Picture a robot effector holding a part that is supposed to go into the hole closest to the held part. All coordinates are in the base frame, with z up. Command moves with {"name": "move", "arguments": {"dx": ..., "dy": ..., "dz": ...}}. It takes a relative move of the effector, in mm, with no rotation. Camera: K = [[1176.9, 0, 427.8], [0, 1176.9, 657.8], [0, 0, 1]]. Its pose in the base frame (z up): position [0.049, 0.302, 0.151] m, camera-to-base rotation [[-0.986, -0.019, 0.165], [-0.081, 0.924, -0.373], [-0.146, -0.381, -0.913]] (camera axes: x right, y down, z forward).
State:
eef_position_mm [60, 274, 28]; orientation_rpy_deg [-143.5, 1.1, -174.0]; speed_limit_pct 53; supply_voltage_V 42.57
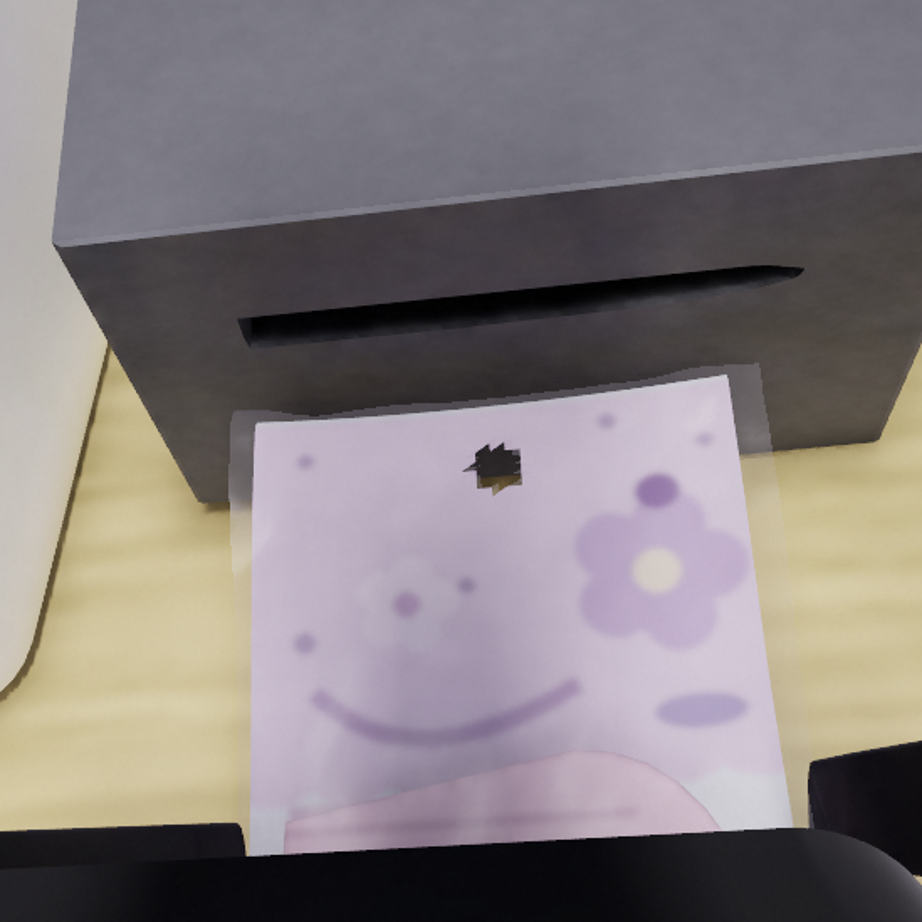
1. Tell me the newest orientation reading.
[-143.5, 1.1, -174.0]
